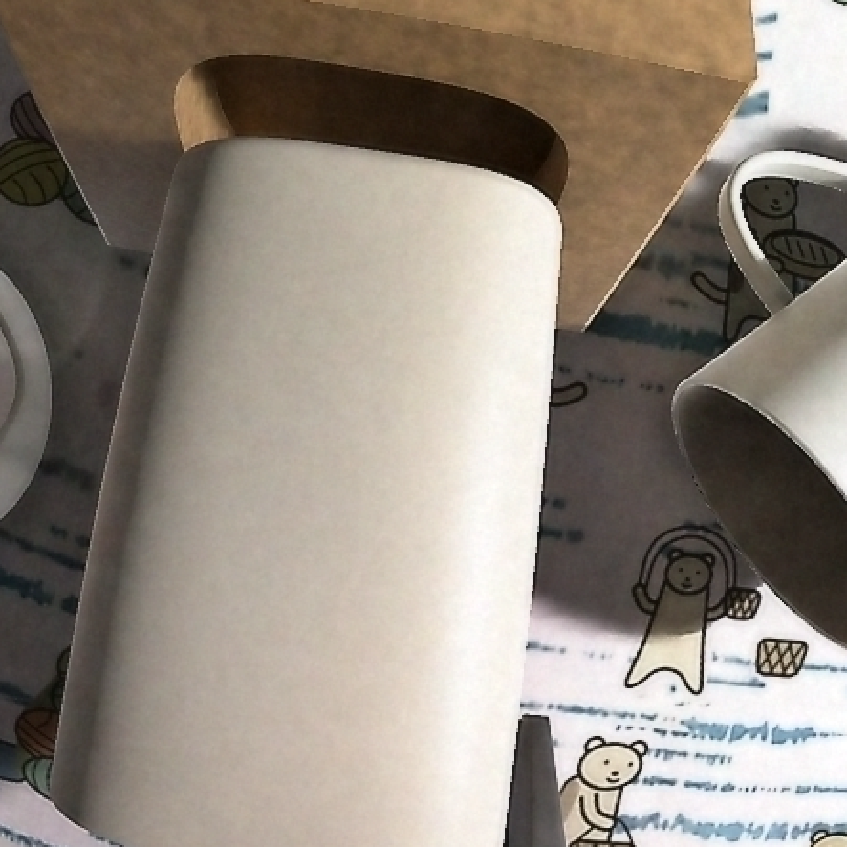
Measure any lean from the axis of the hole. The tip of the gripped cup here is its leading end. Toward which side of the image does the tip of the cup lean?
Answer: Left

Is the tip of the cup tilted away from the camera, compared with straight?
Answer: No

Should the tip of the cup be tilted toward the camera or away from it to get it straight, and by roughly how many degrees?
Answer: Away from the camera, 7.1°

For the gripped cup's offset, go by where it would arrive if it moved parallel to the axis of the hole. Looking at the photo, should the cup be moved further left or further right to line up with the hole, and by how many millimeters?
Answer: Further left, 2 mm

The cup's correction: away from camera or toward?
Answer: Toward the camera.

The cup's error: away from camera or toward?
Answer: Away from the camera.

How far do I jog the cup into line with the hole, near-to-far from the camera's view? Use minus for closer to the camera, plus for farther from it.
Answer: -3 mm
